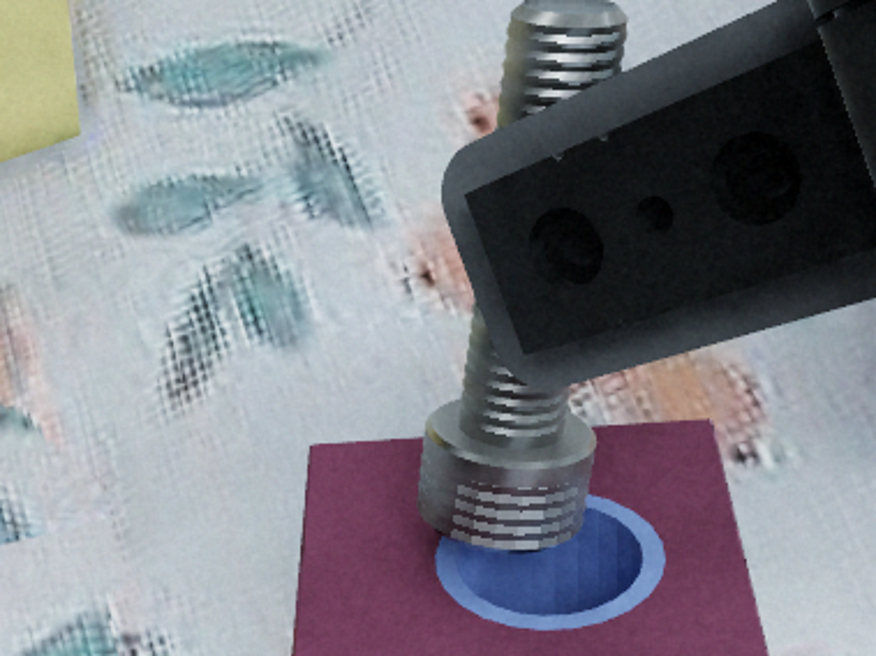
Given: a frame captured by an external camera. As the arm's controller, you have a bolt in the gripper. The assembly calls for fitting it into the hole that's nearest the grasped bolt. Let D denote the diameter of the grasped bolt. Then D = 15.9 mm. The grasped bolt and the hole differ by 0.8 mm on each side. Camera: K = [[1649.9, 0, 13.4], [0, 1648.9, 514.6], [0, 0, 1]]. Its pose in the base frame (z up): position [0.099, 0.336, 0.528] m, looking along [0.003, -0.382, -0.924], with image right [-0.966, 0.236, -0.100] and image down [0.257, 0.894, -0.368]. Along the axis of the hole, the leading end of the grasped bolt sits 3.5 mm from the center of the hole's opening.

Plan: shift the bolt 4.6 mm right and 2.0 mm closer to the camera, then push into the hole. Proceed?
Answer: No. Tilt the bolt's tail end 9° left and 10° closer to the camera, pivoting on its leading end. Then make that move, and slide it straight in.
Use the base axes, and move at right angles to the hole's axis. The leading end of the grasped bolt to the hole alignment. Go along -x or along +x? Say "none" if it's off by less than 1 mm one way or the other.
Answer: -x
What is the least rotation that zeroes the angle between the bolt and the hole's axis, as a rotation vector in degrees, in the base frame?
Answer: [-6, 10, 6]
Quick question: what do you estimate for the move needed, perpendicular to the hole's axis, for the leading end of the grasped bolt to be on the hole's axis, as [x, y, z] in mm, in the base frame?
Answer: [-3.6, 2.9, 1.8]
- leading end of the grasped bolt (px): (497, 518)
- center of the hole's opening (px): (547, 556)
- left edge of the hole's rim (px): (455, 559)
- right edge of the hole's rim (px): (643, 553)
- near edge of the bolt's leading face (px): (500, 558)
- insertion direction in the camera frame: [0.21, 0.79, 0.58]
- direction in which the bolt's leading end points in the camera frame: [0.02, 0.88, 0.48]
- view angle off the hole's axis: 51°
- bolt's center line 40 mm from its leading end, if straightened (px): (478, 147)
